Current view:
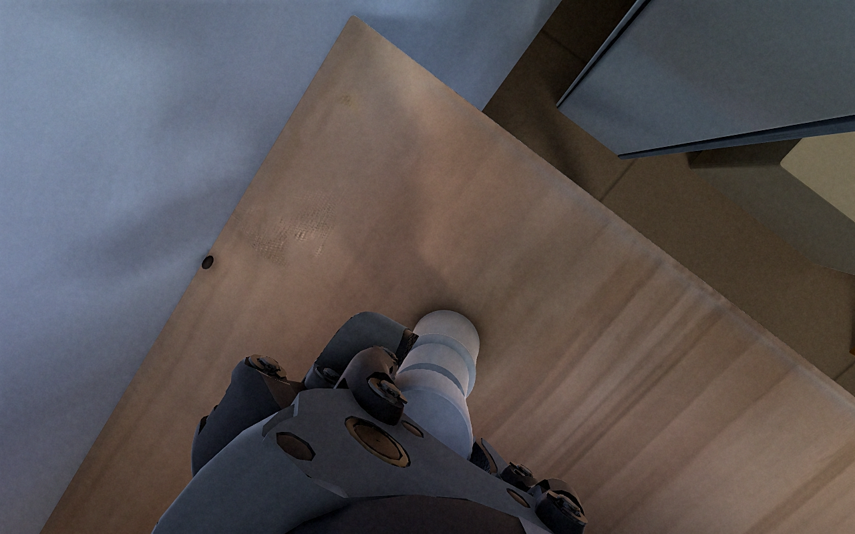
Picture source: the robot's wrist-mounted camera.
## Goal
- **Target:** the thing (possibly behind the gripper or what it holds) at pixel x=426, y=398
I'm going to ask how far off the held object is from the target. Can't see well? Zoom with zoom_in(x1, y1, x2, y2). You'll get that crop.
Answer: zoom_in(380, 290, 560, 470)
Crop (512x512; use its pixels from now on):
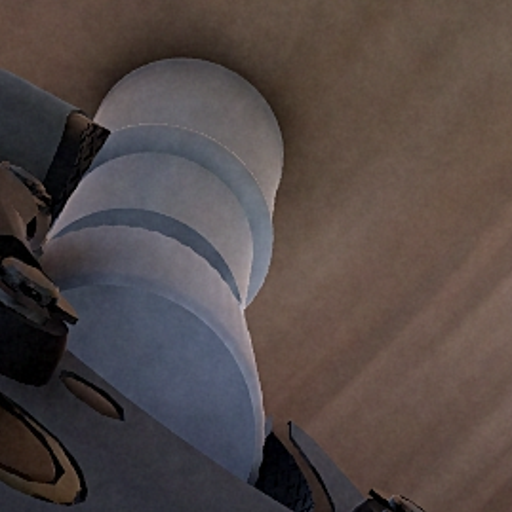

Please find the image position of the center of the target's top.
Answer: (133,310)

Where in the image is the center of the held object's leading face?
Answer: (114,361)

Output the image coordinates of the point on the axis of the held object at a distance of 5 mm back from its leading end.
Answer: (113,374)

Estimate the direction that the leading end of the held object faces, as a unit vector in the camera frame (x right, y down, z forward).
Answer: [0.02, -0.01, 1.00]

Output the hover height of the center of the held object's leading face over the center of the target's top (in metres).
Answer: 0.0185 m

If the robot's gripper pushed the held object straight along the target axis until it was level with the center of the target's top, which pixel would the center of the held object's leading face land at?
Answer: (136,296)

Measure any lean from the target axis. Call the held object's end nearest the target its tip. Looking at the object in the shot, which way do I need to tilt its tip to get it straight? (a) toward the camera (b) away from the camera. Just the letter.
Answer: a

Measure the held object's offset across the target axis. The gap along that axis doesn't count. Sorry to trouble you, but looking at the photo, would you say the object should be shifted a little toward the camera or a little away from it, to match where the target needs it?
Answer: away

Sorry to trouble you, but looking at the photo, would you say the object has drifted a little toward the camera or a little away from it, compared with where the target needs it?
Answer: toward

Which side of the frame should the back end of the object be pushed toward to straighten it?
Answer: Left

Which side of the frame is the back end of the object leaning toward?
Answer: Right

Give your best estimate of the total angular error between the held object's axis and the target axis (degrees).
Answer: 13°
